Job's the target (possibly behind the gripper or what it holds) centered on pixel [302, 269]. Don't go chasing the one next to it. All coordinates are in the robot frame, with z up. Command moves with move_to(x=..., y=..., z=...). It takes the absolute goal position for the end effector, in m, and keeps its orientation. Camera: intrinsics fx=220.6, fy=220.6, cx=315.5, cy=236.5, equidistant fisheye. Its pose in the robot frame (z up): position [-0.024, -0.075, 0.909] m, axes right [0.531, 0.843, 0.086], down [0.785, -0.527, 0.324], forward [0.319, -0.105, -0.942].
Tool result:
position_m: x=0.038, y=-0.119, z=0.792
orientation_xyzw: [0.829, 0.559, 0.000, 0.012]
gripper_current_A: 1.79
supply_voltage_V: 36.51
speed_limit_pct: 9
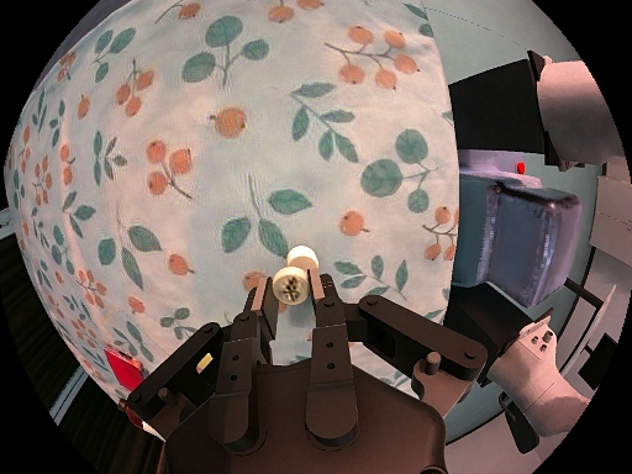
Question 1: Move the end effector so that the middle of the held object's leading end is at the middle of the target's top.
move_to(x=0.044, y=-0.114, z=0.769)

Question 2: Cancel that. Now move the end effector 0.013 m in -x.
move_to(x=0.025, y=-0.119, z=0.792)
